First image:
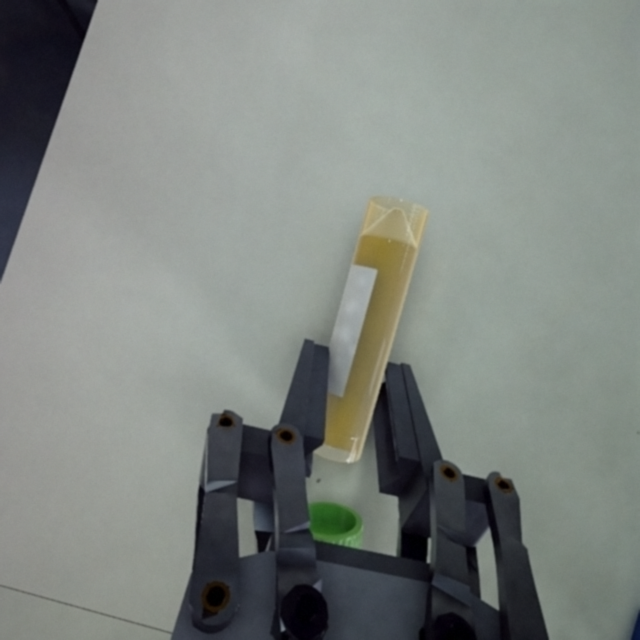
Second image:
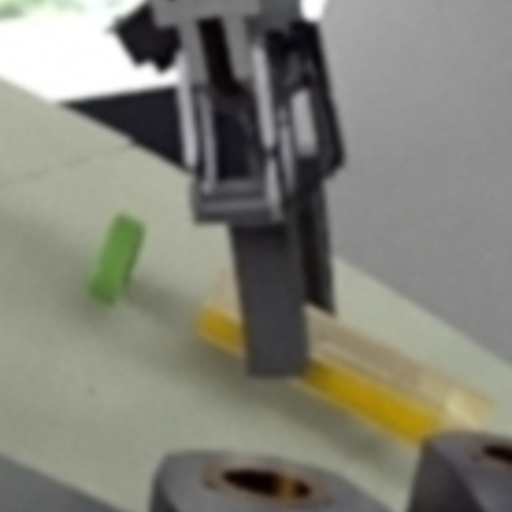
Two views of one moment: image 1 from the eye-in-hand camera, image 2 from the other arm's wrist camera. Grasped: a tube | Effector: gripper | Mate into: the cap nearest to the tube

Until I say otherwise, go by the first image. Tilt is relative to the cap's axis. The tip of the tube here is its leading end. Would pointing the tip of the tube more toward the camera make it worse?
No
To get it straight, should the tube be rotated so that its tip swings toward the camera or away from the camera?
Toward the camera
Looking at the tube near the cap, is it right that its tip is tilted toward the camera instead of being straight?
No
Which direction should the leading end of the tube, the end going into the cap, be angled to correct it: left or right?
right
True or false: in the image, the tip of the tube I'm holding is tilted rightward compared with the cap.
False
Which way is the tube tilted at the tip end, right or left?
Left
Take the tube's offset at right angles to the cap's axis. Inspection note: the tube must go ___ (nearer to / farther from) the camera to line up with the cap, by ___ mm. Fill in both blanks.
Farther from, 2 mm
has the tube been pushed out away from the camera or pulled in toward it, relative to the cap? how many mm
pulled in toward the camera, 2 mm
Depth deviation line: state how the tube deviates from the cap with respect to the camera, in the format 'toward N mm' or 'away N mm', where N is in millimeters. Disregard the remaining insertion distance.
toward 2 mm
